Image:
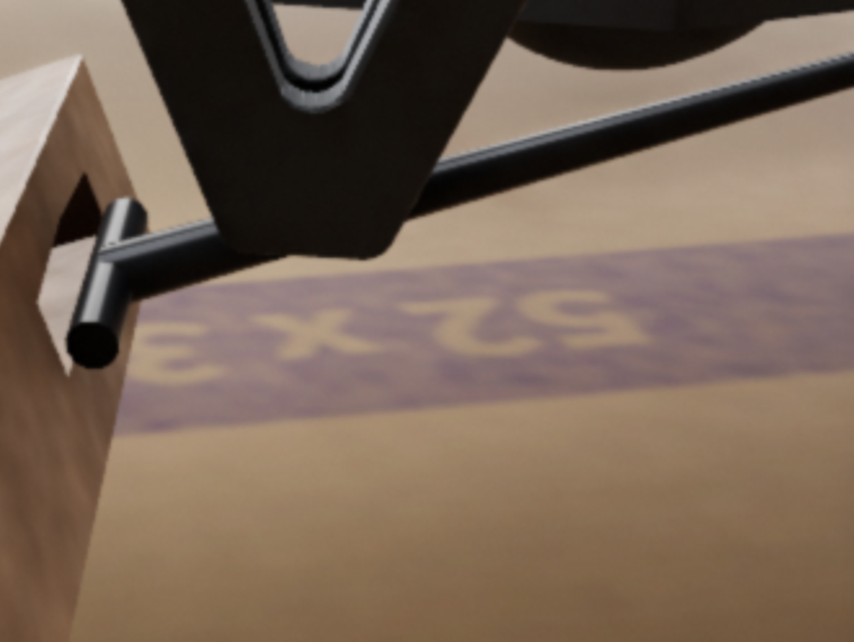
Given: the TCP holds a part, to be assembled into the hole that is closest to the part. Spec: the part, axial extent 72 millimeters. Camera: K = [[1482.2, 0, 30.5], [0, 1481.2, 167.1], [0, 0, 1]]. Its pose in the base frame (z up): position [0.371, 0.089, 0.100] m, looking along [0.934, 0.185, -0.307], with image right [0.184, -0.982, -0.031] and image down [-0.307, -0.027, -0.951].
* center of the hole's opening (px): (77, 263)
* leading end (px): (87, 282)
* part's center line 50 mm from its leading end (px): (622, 133)
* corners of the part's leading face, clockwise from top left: (97, 206), (111, 242), (75, 373), (57, 331)
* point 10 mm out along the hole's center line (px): (175, 235)
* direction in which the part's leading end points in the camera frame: [-0.92, 0.28, 0.27]
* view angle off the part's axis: 75°
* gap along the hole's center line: 0.4 mm
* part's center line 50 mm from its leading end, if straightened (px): (621, 131)
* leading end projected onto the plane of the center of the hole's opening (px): (83, 283)
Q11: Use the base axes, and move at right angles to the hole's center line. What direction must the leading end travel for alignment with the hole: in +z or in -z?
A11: +z
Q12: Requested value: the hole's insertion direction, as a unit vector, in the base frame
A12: [0.00, 0.95, -0.33]
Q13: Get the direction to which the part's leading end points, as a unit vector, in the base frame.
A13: [0.00, 0.95, -0.32]
